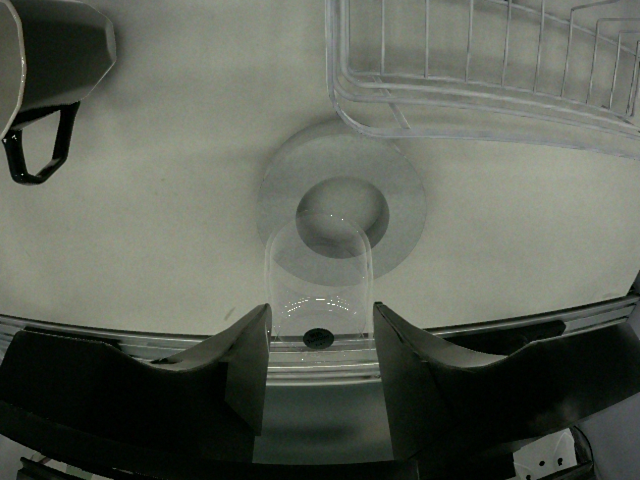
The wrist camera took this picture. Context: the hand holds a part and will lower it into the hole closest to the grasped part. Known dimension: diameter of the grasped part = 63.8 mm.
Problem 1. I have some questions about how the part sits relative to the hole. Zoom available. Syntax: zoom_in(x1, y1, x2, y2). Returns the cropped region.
zoom_in(150, 120, 480, 450)
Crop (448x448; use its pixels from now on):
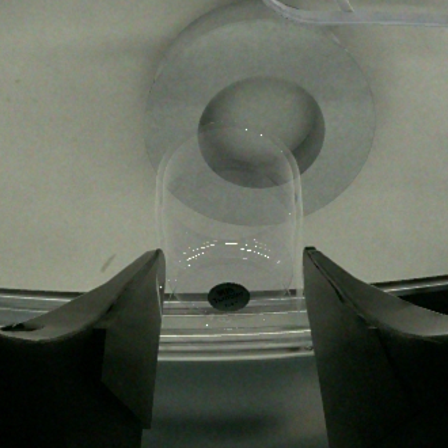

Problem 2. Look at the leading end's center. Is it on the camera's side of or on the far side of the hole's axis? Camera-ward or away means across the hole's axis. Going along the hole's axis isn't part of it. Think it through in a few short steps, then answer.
Leading end at (228, 187), hole at (262, 136)
Gap along the axis ≈ 35.7 mm
Pushed straight in, it lands at (226, 146)
Its miss has a component of 6.9 px away from the camera
Scale that way ≈ 1.71 px/mm
Offset = 6.9 / 1.71 = 4.0 mm
Answer: Far side

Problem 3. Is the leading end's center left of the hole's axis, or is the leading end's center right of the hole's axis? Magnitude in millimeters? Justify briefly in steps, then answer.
Leading end at (228, 187), hole at (262, 136)
Gap along the axis ≈ 35.7 mm
Pushed straight in, it lands at (226, 146)
Its miss has a component of 36.1 px left
Scale that way ≈ 1.98 px/mm
Offset = 36.1 / 1.98 = 18.2 mm
Answer: Left, 18.2 mm

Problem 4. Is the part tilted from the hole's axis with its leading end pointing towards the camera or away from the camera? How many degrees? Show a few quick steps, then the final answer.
Leading end at (228, 187)
50 mm back along its center line: (229, 263)
If it were straight, that would be at (231, 270)
The difference has a component of 6.8 px towards the camera
At about 1.98 px/mm, that's 6.8 / 1.98 = 3.4 mm
Its back end leans asin(3.4 / 50) = 4° that way, so its leading end points away from the camera
Answer: Away, 4°
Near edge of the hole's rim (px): (256, 76)
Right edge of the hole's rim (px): (325, 129)
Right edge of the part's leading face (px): (300, 180)
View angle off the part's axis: 32°
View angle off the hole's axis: 30°
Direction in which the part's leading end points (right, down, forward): [-0.01, -0.48, 0.88]
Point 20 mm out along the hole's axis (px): (265, 157)
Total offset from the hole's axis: 18.7 mm
